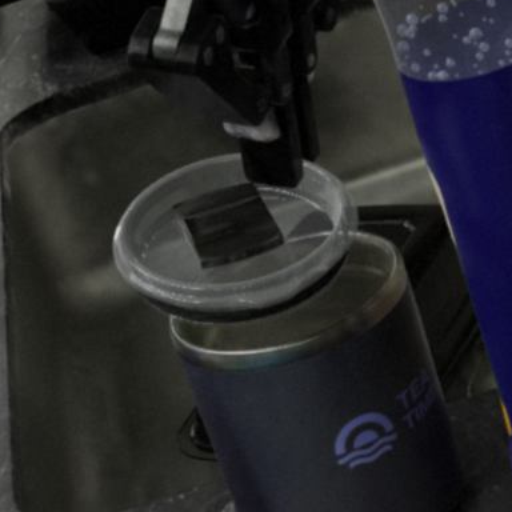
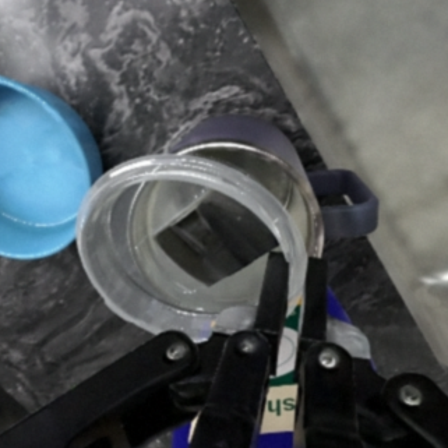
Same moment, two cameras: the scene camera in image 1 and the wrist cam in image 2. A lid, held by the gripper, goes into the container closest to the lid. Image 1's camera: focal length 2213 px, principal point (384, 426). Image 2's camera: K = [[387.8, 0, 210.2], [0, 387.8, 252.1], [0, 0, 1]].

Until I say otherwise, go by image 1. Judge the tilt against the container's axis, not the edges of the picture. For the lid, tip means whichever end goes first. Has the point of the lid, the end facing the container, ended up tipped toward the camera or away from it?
Away from it
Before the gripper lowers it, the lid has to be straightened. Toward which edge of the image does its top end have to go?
Left
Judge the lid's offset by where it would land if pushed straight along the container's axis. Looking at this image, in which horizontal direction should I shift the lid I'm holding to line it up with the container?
To the right.
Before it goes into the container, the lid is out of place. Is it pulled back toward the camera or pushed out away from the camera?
Pulled back
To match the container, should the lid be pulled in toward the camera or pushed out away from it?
Pushed out
